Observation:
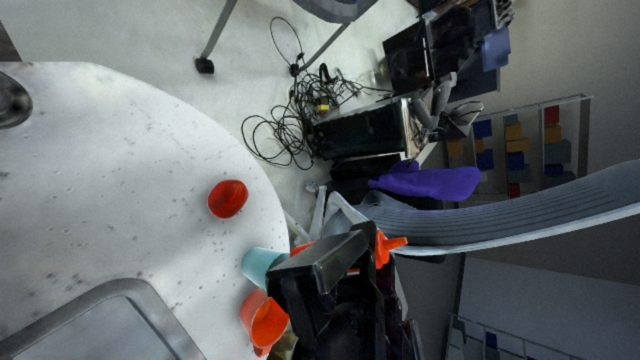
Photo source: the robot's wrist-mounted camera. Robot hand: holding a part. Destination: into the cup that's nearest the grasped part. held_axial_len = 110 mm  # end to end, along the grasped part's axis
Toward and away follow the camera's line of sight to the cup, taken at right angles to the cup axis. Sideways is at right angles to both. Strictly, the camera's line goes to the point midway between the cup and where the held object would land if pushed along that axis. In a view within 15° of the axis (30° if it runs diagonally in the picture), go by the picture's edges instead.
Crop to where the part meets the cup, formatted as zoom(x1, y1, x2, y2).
zoom(260, 140, 480, 360)
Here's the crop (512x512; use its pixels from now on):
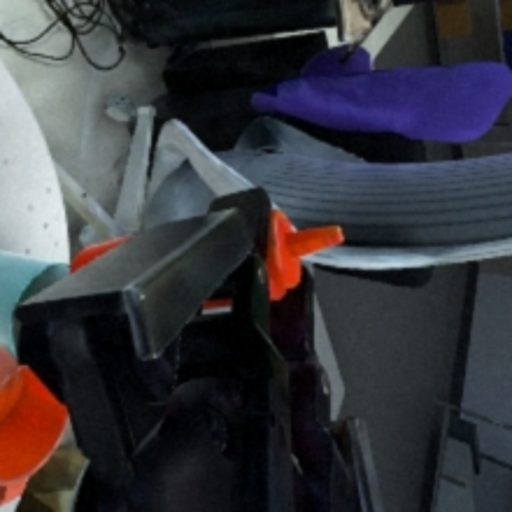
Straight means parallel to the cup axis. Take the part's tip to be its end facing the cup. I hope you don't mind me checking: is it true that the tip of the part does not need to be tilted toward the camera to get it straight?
Yes
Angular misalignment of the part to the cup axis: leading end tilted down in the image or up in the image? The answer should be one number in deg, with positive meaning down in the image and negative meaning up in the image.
+18
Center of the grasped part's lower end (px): (92, 285)
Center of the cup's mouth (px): (53, 315)
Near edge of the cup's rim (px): (17, 302)
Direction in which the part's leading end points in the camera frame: [-0.82, 0.30, 0.49]
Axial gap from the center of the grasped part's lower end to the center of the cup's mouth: 24.4 mm
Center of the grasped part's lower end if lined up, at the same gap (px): (86, 330)
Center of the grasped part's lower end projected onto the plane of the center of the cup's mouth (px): (59, 274)
